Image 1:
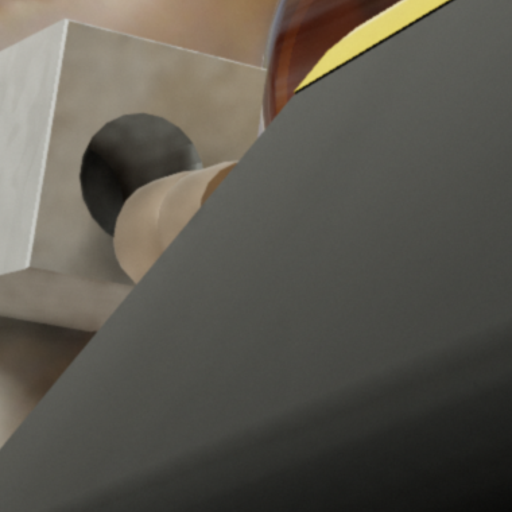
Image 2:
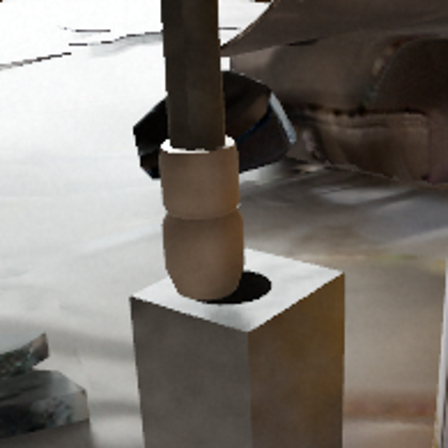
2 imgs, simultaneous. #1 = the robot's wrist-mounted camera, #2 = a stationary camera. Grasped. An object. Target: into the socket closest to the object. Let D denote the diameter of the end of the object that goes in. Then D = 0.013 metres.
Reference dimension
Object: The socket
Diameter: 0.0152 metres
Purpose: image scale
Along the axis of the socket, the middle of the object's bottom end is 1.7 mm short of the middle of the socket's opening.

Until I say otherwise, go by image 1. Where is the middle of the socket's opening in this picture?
x=143, y=179

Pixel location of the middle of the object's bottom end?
x=151, y=243

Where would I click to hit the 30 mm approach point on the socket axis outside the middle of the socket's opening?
x=261, y=143

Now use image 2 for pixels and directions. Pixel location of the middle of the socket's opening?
x=228, y=286

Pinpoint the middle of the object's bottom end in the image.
x=207, y=293

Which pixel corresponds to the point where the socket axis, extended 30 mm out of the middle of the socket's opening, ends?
x=220, y=117

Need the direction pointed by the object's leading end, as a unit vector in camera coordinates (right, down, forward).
[0.06, 0.93, 0.35]

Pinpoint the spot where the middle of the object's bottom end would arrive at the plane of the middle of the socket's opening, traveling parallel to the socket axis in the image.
x=207, y=303

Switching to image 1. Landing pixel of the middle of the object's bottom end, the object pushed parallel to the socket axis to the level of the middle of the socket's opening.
x=145, y=244

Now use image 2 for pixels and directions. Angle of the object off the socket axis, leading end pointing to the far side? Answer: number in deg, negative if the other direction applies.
0

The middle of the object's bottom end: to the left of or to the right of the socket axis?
Left

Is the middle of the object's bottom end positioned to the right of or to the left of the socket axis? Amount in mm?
Left, 4 mm

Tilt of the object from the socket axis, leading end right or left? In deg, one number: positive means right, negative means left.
0

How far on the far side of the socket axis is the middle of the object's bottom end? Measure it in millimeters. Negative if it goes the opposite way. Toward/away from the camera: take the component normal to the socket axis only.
-6
